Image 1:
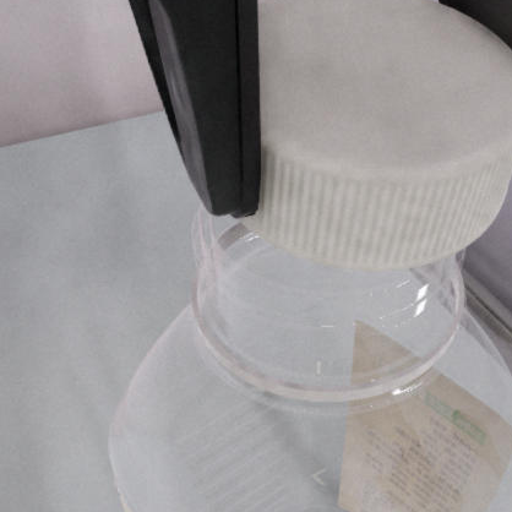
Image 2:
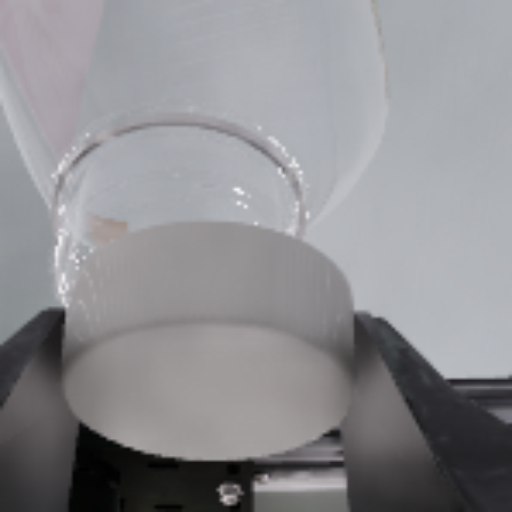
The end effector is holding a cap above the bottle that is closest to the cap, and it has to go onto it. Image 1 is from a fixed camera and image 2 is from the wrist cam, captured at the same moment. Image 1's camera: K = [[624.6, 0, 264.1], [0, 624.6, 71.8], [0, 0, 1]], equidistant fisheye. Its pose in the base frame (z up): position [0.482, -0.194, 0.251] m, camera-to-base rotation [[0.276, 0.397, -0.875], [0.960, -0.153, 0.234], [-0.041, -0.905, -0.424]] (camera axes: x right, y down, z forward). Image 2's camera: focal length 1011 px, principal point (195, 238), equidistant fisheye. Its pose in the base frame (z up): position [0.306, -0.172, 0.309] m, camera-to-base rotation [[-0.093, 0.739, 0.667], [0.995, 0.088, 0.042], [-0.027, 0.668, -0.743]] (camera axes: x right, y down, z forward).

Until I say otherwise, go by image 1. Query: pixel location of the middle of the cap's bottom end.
(360, 151)
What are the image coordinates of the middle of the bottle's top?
(330, 204)
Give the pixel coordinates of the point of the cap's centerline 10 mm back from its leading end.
(368, 95)
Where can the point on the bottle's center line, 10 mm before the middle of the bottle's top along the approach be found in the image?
(331, 144)
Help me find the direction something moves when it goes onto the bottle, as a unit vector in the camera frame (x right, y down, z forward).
[0.04, 0.90, 0.42]
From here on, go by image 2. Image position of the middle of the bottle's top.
(174, 289)
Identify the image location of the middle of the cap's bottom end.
(210, 308)
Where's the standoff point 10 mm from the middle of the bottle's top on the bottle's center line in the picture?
(171, 336)
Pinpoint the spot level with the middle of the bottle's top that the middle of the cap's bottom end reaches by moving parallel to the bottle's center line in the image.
(210, 280)
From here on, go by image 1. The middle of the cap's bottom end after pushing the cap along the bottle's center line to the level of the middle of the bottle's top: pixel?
(358, 185)
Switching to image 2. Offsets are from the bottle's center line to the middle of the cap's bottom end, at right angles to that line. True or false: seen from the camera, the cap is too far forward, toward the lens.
True
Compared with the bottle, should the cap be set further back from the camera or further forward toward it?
Further back
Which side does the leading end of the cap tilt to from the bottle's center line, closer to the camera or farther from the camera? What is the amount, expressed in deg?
10 degrees closer
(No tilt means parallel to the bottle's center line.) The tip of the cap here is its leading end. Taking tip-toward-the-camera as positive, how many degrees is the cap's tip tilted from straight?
10 degrees
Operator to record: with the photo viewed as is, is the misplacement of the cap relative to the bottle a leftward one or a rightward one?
Rightward
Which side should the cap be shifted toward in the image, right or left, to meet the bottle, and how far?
Left, 5.6 mm
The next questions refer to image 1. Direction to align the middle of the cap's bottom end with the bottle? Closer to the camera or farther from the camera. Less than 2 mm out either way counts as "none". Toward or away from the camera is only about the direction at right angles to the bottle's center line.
closer
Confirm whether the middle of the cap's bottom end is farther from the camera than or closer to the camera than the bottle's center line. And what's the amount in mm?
4.6 mm farther
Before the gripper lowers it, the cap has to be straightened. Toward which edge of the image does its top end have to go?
Left
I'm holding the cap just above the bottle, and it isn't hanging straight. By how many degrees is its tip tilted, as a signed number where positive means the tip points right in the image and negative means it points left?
-5°
